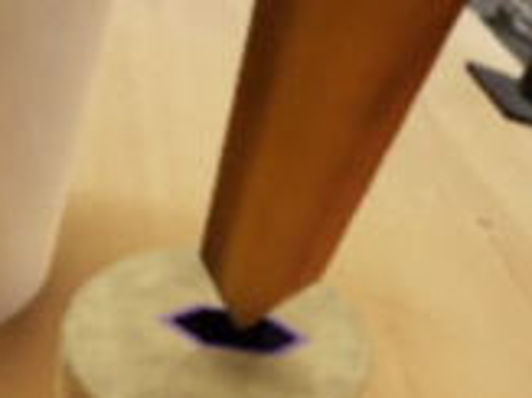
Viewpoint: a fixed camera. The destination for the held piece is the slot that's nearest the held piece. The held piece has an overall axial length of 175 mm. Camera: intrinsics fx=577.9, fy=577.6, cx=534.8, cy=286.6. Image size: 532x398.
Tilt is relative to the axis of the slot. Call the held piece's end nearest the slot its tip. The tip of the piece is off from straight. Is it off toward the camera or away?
away
